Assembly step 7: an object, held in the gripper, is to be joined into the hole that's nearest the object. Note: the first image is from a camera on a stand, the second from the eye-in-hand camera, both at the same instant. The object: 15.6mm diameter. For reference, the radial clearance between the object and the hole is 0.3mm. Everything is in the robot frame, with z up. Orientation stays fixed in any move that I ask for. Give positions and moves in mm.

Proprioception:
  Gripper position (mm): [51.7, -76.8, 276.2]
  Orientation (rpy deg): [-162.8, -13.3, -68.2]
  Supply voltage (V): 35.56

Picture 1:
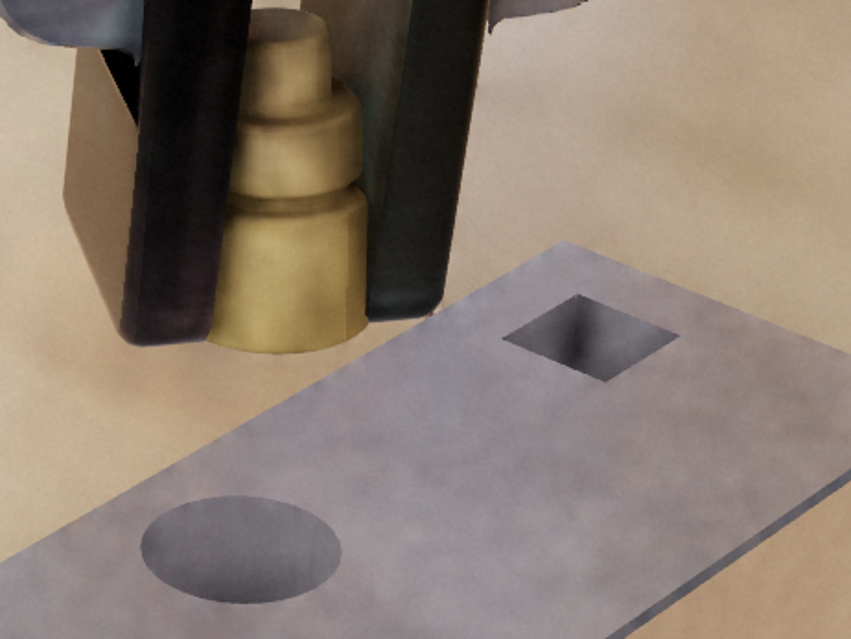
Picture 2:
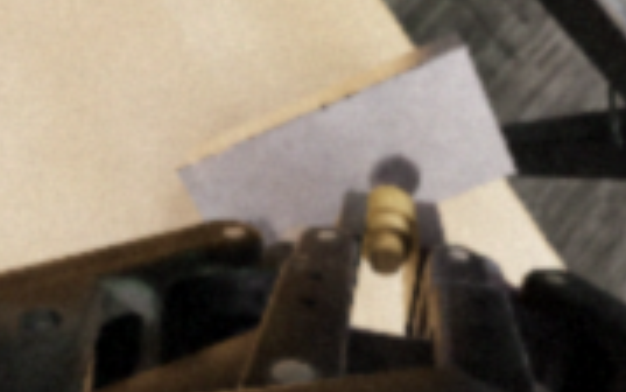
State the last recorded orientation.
[-162.8, -13.3, -68.2]
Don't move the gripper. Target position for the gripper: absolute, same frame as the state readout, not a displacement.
[51.7, -76.8, 276.2]
